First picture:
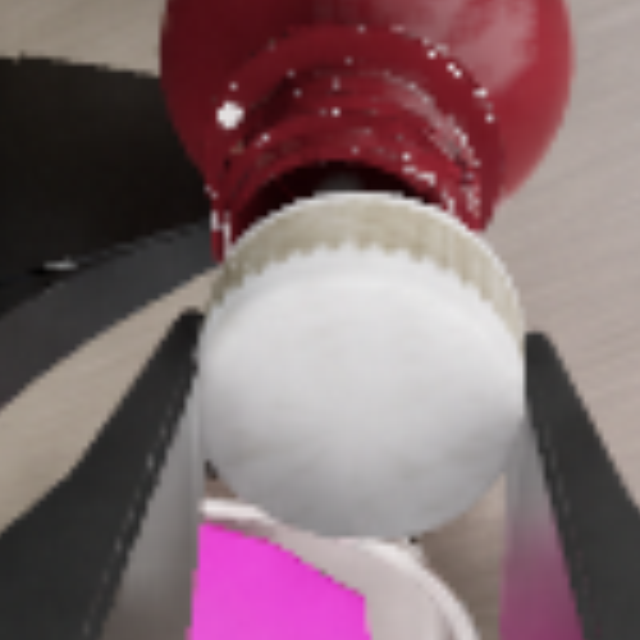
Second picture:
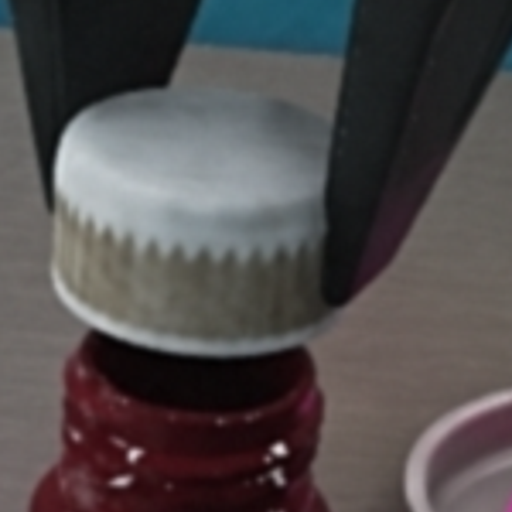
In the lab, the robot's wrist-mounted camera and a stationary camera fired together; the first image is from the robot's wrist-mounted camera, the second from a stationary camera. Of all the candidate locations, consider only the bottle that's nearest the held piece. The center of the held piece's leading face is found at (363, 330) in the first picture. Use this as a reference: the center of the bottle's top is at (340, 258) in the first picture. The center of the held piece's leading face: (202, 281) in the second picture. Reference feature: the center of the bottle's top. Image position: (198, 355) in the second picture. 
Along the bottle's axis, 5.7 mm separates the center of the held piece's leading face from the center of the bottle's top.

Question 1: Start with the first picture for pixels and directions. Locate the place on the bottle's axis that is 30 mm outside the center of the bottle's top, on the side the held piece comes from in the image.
(317, 448)
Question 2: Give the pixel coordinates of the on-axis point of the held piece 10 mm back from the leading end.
(357, 389)
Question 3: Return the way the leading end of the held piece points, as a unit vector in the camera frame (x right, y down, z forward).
[0.00, -0.33, 0.94]
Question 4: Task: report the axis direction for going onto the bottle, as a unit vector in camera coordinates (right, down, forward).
[0.00, -0.35, 0.94]
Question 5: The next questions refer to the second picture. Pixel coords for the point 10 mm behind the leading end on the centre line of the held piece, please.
(210, 189)
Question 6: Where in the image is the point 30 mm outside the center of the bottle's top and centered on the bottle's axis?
(226, 59)
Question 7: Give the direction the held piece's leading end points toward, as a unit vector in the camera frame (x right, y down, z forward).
[-0.07, 0.80, 0.60]
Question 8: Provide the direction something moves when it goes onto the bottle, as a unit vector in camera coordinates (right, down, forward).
[-0.08, 0.81, 0.58]
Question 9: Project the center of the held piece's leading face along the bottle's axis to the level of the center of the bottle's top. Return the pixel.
(197, 330)
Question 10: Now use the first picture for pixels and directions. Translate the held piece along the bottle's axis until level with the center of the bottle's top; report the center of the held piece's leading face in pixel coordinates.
(366, 298)
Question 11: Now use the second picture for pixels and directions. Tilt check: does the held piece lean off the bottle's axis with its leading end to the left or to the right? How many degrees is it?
0 degrees
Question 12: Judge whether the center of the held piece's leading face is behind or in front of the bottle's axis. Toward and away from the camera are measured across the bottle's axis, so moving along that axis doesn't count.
Behind
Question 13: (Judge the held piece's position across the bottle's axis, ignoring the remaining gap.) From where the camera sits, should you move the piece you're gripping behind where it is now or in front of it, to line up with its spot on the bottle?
In front
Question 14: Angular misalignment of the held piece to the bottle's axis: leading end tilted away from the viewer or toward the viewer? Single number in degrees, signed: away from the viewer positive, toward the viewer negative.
1
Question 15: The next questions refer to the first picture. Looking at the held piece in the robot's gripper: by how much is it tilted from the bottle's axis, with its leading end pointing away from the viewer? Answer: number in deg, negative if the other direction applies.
1
